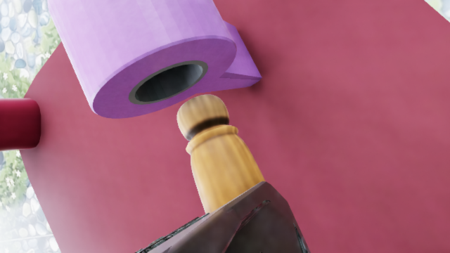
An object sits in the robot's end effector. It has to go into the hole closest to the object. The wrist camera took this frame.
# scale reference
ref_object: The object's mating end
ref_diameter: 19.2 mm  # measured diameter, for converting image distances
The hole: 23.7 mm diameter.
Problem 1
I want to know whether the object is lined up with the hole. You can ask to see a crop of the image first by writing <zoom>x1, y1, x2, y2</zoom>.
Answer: <zoom>70, 0, 290, 220</zoom>
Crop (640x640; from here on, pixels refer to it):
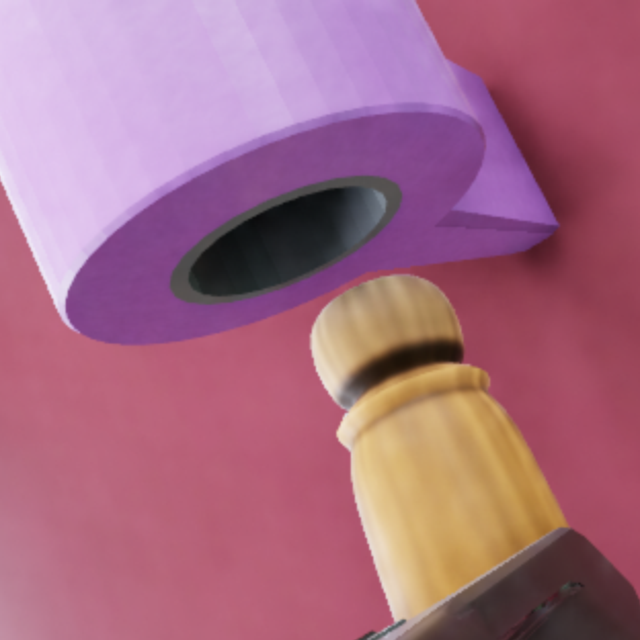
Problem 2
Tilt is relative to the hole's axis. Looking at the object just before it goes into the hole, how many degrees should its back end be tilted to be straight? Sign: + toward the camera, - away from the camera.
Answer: -14°
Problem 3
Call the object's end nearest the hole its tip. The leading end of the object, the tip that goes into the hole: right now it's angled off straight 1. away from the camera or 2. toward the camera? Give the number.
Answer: 1
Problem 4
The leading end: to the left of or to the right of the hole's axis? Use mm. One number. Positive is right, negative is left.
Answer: 5.5
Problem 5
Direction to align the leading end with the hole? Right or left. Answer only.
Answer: Left
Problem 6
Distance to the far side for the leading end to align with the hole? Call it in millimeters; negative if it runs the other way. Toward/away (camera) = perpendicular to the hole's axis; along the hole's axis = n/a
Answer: -10.5
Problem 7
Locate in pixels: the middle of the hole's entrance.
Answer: (290,245)
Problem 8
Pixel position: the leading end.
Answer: (372,308)
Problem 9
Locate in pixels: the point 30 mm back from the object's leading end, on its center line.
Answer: (464,529)
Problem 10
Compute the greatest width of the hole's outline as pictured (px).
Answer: 214 px
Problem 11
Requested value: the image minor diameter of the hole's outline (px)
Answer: 74 px
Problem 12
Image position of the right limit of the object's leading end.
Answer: (435,283)
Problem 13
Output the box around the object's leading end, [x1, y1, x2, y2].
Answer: [307, 268, 435, 345]
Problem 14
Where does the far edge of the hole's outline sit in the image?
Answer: (307,272)
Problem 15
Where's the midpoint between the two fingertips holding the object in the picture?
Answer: (448,574)
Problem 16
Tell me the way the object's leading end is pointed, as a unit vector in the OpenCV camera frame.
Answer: [-0.38, -0.85, 0.36]
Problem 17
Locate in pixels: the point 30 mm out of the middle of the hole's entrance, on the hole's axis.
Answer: (406,485)
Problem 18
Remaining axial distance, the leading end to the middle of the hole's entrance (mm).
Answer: 8.2 mm
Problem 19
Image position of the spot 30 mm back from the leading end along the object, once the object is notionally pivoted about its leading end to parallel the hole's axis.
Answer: (479,526)
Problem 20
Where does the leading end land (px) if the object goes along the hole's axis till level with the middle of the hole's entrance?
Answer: (345,251)
